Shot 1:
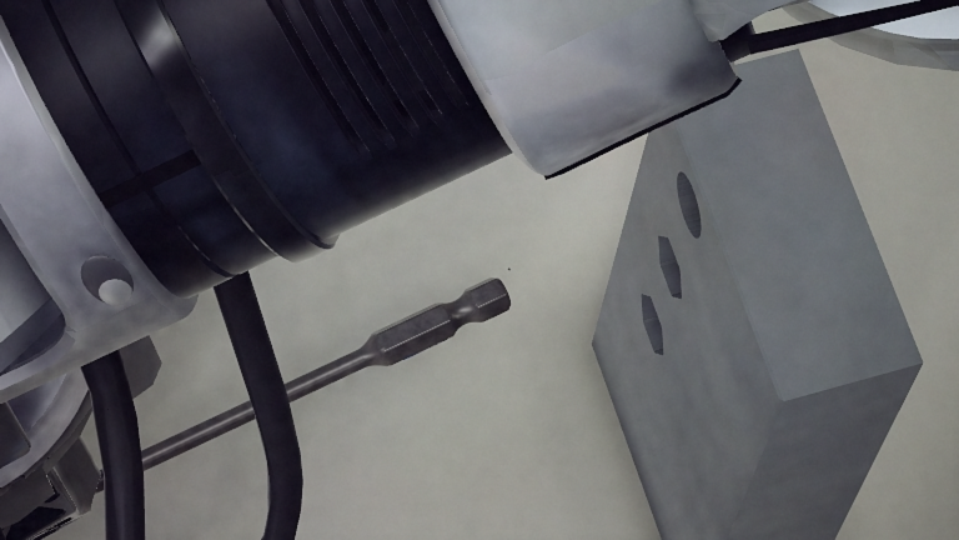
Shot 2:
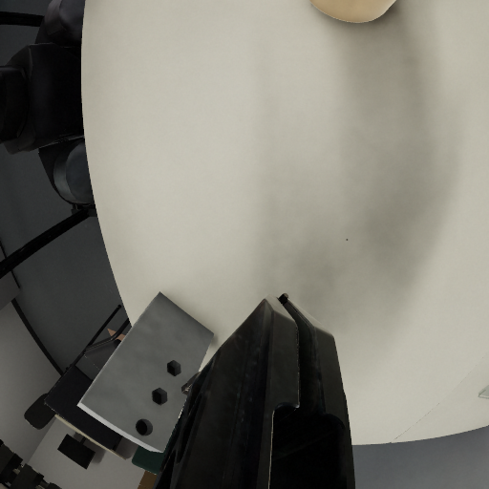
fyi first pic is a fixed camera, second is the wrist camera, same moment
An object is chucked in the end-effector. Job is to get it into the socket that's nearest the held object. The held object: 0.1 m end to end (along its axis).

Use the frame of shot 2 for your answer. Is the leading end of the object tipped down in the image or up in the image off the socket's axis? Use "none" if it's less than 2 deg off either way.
Down
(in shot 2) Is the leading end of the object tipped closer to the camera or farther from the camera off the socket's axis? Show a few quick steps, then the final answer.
Leading end at (185, 390)
50 mm back along its center line: (221, 358)
If it were straight, that would be at (235, 370)
The difference has a component of 5.6 px closer to the camera
At about 1.58 px/mm, that's 5.6 / 1.58 = 3.5 mm
Its back end leans asin(3.5 / 50) = 4° that way, so its leading end points farther from the camera
Answer: Farther
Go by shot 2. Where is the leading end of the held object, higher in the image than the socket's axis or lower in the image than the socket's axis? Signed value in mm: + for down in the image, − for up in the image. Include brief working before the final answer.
Leading end at (185, 390), socket at (159, 396)
Gap along the axis ≈ 30.2 mm
Pushed straight in, it lands at (166, 397)
Its miss has a component of 3.0 px down in the image
Scale that way ≈ 1.38 px/mm
Offset = 3.0 / 1.38 = 2.2 mm
Answer: 2.2
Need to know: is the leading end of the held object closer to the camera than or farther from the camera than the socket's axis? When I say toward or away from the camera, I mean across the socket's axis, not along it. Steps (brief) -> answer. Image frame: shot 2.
Shot 2: leading end at (185, 390), socket at (159, 396)
Shot 1: leading end at (504, 291), socket at (669, 267)
Let g be the gap along the axis, d the offset away from shot 2's camera, and s the offset downward in shot 2
s ≈ 2.2 mm
In shot 2 it looks 16.5 mm out along the axis: 0.41 g + 0.91 d - 0.01 s = 16.5
In shot 1 it looks 30.1 mm out along the axis: 0.97 g + 0.23 d - 0.08 s = 30.1
Solving: g = 30.1 mm, d = 4.6 mm
Answer: Farther
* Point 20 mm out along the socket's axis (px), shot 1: (566, 294)
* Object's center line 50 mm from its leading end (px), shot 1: (256, 407)
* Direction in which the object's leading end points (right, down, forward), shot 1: [0.89, -0.41, 0.21]
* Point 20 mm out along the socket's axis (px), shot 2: (171, 392)
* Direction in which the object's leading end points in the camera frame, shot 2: [-0.51, 0.72, 0.47]
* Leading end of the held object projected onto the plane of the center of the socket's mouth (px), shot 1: (660, 250)
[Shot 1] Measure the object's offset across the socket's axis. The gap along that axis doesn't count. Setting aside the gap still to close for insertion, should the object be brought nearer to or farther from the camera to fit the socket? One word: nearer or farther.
nearer
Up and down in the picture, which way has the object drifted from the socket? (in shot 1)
Up
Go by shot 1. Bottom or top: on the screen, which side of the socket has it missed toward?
top
